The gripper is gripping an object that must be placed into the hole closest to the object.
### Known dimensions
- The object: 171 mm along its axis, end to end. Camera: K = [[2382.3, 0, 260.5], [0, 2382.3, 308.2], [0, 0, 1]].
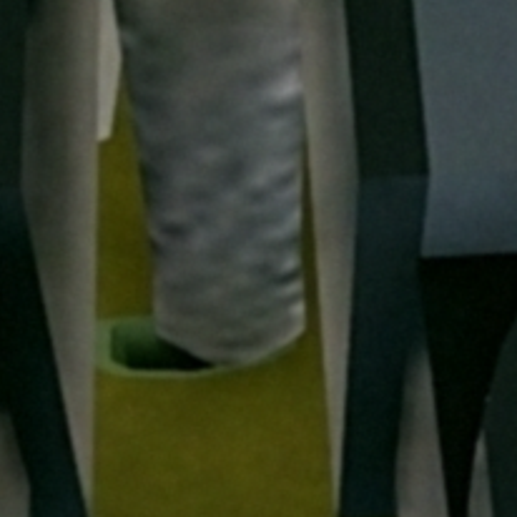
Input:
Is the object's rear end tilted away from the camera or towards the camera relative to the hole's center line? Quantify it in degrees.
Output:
towards, 13°
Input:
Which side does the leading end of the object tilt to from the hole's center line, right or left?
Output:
left
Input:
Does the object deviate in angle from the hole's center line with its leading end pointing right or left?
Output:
left
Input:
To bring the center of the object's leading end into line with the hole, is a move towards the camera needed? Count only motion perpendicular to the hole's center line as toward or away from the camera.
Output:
no
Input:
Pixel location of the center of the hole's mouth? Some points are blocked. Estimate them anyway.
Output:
(193, 344)
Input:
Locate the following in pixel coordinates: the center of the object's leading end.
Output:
(231, 353)
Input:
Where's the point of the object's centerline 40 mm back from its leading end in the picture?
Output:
(217, 86)
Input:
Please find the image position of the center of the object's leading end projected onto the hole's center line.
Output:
(187, 326)
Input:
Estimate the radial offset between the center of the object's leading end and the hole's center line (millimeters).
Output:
3.9 mm
